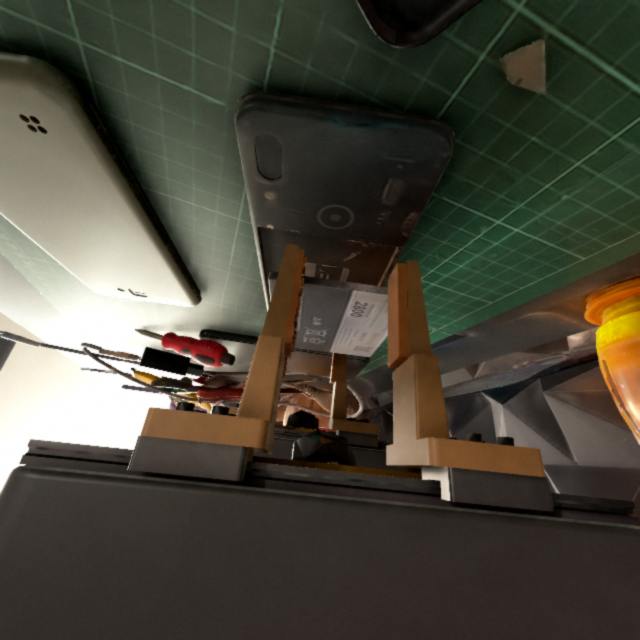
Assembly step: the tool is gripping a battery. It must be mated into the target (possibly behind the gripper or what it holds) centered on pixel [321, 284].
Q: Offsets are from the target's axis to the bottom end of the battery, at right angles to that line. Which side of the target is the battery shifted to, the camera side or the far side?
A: The camera side, 4.4 mm.
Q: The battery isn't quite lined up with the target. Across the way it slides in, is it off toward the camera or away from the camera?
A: toward
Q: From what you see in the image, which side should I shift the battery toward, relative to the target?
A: The left
